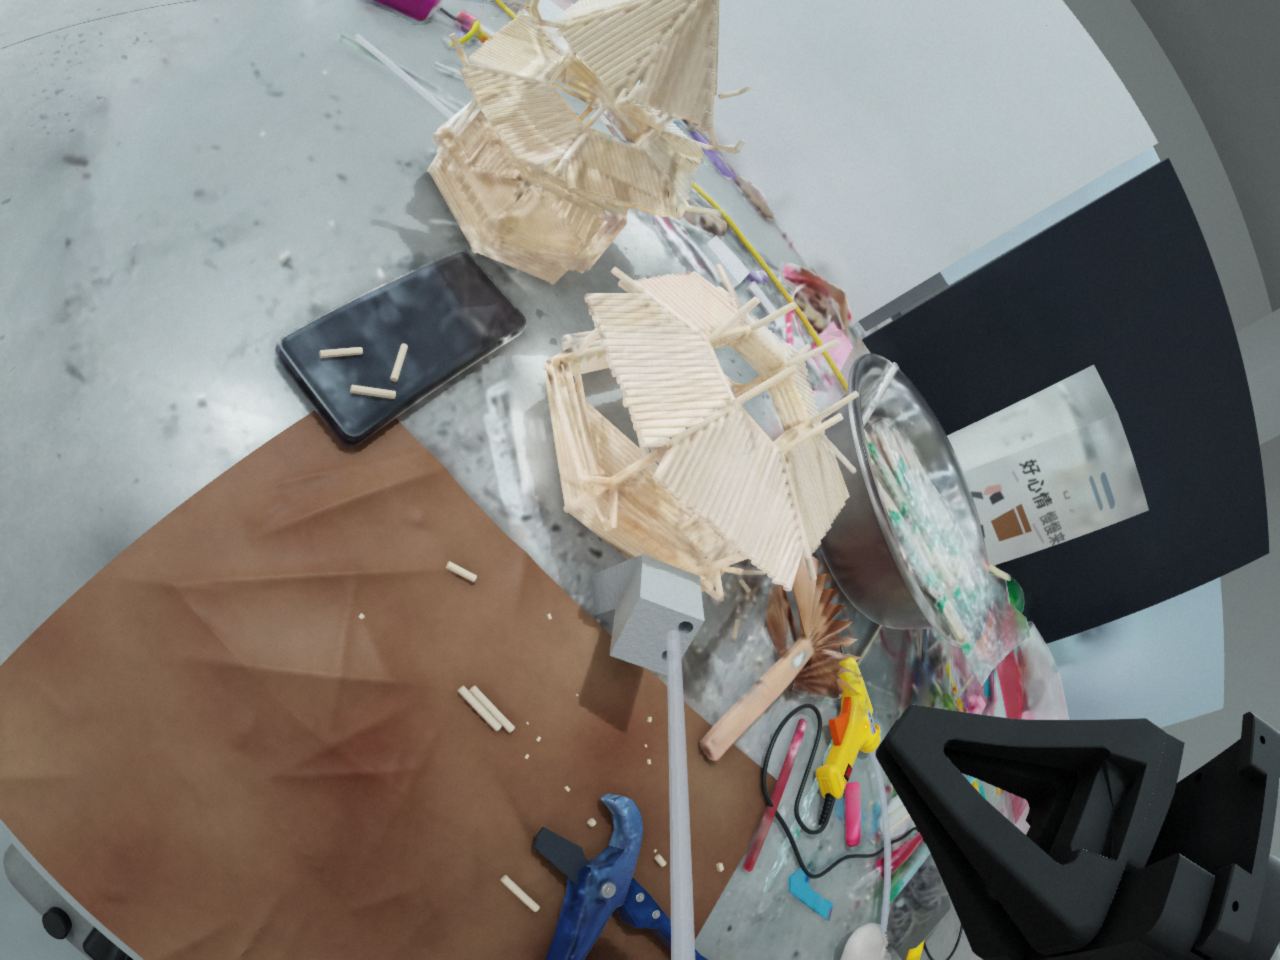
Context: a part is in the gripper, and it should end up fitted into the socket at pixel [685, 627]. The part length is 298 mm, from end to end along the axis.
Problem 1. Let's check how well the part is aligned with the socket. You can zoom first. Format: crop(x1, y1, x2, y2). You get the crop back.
crop(630, 590, 730, 690)
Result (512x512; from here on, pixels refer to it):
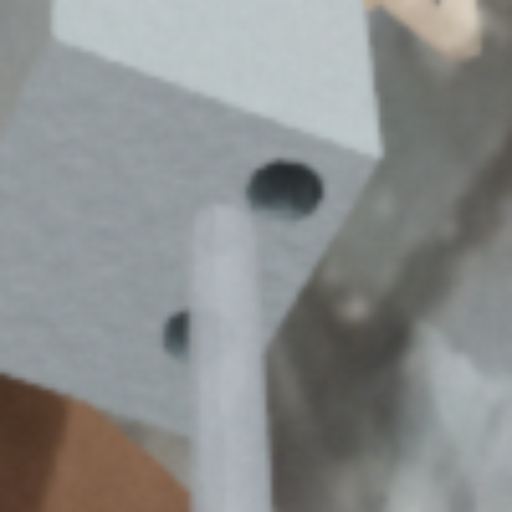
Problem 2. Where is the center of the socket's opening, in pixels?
(284, 191)
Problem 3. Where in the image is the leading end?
(221, 231)
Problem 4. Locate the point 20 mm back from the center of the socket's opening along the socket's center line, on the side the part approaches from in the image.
(292, 312)
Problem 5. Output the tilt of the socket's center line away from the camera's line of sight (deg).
36°
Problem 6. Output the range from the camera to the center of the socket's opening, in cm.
29.1 cm
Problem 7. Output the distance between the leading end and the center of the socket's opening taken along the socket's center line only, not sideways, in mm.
1.7 mm
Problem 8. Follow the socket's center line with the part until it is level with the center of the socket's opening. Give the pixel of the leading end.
(220, 221)
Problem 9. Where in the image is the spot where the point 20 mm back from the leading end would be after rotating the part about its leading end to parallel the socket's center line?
(224, 353)
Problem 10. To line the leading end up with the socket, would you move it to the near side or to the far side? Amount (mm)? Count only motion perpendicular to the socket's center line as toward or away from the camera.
near side, 3.3 mm
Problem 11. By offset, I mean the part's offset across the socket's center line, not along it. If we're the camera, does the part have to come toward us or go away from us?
toward us
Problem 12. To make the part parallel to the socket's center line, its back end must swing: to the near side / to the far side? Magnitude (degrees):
0°
